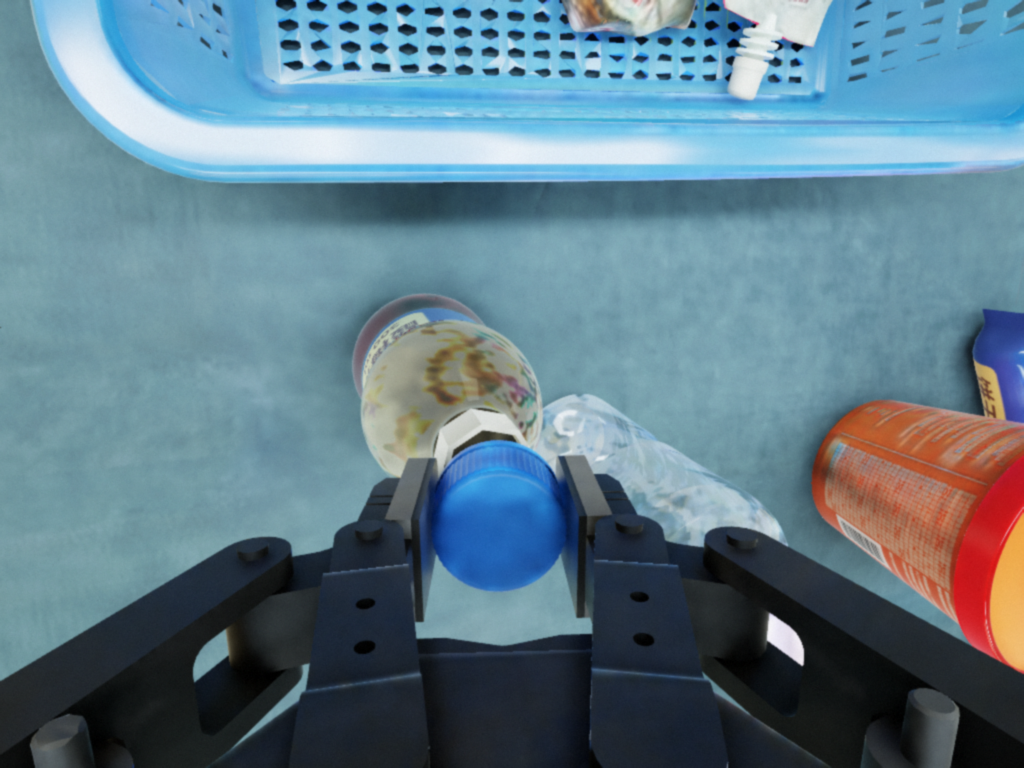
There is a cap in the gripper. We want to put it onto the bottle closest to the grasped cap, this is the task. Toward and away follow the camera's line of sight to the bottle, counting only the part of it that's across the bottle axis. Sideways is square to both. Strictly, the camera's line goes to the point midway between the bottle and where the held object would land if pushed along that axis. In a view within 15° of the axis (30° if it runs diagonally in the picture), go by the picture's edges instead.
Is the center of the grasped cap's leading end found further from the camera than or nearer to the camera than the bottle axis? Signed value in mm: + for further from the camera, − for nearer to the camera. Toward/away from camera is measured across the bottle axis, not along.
+4.8

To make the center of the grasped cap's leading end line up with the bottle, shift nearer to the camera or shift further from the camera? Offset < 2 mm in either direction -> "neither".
nearer

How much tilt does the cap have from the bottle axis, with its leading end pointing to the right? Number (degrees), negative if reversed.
+10.3

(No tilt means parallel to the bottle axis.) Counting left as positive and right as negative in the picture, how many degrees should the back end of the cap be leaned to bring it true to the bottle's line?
-10.3°

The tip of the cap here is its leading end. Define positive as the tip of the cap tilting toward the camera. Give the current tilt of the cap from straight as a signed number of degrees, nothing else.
-5.5

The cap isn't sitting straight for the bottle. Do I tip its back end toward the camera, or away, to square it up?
Away
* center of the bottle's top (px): (489, 471)
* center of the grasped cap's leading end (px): (497, 499)
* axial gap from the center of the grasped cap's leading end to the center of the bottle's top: 5.6 mm
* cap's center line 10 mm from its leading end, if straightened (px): (507, 517)
